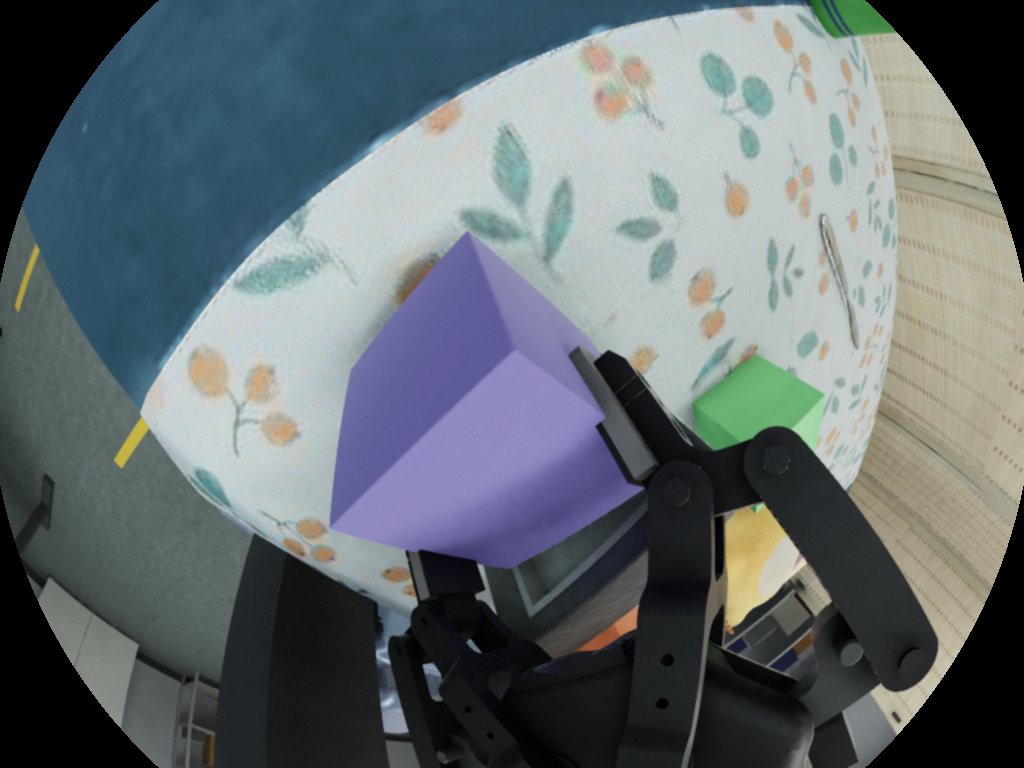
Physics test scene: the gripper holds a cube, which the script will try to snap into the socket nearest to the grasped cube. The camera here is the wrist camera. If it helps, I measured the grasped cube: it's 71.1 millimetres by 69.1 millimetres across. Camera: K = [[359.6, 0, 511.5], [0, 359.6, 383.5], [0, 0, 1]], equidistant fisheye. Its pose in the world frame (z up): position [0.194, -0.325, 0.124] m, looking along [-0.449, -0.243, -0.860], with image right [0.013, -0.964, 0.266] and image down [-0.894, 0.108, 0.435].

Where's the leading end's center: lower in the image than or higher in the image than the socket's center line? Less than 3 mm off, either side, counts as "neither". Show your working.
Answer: Leading end at [554, 450], socket at [559, 485]
Gap along the axis ≈ 10.6 mm
Pushed straight in, it lands at [573, 458]
Its miss has a component of 30.1 px toward the top of the picture
Scale that way ≈ 2.46 px/mm
Offset = 30.1 / 2.46 = 12.2 mm
So: Higher

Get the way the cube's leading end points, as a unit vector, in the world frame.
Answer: [-0.65, -0.75, -0.13]

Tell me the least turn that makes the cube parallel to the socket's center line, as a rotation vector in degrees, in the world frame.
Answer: [-6, 4, 5]

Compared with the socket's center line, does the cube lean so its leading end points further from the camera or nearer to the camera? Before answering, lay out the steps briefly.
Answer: Leading end at [554, 450]
50 mm back along its center line: [454, 396]
If it were straight, that would be at [442, 397]
The difference has a component of 8.6 px nearer to the camera
At about 1.07 px/mm, that's 8.6 / 1.07 = 8.0 mm
Its rear end leans asin(8.0 / 50) = 9° that way, so its leading end points further from the camera
So: Further

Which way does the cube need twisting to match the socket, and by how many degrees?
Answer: Counterclockwise, 12°

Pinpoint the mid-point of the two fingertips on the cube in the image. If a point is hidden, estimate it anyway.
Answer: [496, 442]

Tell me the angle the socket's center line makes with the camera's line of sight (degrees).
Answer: 49

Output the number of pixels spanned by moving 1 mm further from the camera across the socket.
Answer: 1.6

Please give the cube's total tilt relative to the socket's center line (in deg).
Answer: 9
